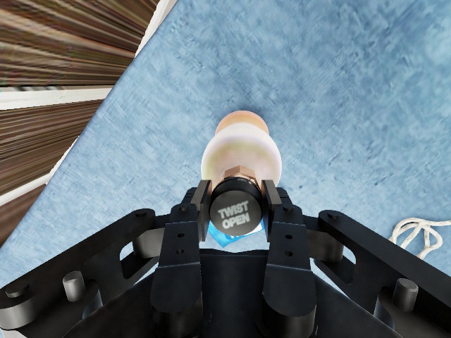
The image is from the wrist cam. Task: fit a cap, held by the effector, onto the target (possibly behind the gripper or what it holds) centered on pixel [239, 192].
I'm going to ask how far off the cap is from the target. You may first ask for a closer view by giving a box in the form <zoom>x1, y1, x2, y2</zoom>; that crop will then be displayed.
<zoom>180, 140, 280, 240</zoom>
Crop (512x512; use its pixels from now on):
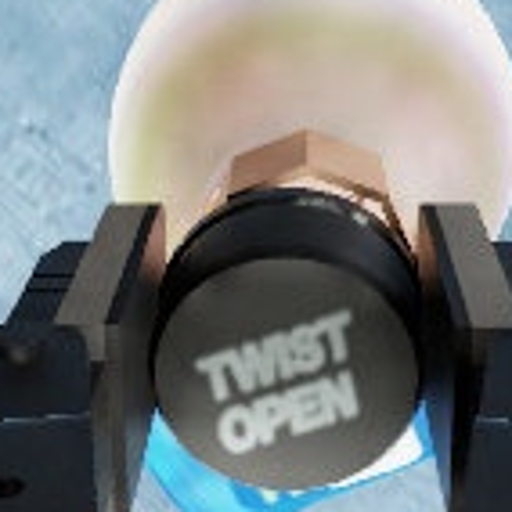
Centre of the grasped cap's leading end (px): (291, 311)
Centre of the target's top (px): (308, 268)
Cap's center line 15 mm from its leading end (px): (289, 370)
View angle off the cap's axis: 26°
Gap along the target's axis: 2.0 mm
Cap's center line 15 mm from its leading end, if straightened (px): (290, 372)
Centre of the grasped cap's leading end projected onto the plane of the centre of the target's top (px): (291, 303)
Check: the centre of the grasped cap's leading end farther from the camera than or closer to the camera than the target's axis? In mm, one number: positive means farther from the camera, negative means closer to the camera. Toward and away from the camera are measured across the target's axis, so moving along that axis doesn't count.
4.9
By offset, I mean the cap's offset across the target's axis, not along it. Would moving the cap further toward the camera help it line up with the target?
Yes
